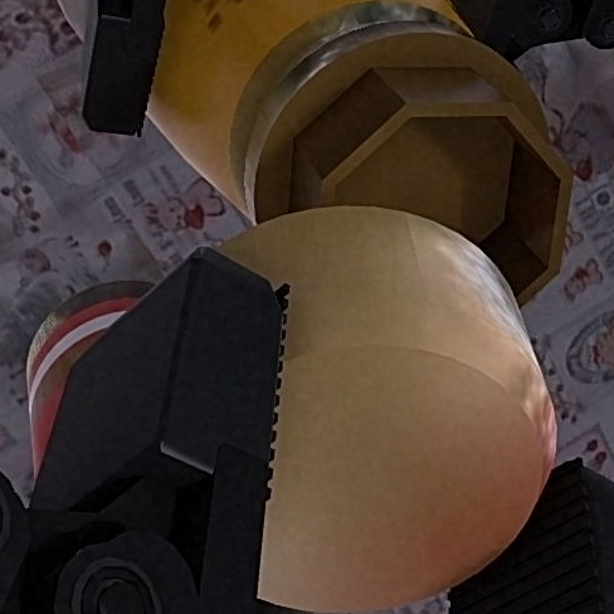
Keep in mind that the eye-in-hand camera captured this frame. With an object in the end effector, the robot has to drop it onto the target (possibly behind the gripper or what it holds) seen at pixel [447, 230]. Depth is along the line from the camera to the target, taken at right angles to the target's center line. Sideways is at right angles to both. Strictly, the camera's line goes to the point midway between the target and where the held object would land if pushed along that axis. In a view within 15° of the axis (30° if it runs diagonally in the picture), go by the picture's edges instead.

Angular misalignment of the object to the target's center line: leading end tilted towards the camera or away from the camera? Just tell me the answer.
towards
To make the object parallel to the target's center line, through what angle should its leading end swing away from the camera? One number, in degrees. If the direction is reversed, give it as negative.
5
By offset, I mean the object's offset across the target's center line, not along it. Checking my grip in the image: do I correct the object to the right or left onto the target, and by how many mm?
Right, 15 mm
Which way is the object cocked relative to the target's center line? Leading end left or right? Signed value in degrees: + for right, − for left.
13
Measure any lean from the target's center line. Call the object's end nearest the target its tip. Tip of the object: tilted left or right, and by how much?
Right by 13°
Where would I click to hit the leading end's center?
(340, 355)
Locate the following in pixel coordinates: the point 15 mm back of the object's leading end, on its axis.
(358, 482)
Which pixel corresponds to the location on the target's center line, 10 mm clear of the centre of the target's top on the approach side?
(483, 276)
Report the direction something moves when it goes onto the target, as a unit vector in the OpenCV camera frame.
[-0.24, -0.28, 0.93]
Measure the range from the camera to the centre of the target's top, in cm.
12.1 cm
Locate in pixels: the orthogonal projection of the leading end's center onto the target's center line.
(479, 271)
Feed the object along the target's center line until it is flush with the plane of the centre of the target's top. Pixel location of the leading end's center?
(317, 307)
